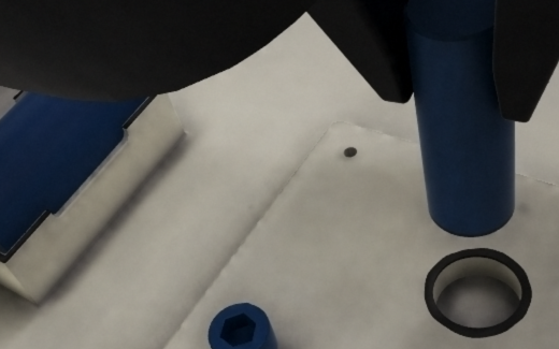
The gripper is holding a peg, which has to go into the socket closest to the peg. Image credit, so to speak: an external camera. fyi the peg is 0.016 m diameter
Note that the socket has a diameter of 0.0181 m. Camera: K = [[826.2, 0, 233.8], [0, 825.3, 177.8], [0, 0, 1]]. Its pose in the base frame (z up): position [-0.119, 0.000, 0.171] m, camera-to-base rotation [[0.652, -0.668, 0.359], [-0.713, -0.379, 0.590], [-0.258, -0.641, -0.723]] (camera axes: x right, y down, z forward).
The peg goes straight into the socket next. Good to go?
Not yet. Move the peg 0.25 cm to the near side. Then push it straight in.
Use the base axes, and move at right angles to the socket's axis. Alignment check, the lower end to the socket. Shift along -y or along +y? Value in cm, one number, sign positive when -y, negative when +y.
0.12
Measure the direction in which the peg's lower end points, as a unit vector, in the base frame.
[0.00, 0.01, -1.00]
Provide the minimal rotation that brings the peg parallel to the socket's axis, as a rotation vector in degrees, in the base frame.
[-1, 0, 0]
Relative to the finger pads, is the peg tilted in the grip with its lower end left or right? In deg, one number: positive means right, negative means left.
-1
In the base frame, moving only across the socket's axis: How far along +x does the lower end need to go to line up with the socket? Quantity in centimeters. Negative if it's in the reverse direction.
-0.22
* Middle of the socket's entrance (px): [476, 290]
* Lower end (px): [470, 204]
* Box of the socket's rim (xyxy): [432, 255, 521, 328]
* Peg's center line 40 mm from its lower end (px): [460, 46]
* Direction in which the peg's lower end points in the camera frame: [0.25, 0.64, 0.73]
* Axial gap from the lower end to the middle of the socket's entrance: 2.62 cm
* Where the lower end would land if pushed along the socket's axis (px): [477, 280]
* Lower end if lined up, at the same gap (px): [470, 215]
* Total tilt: 1°
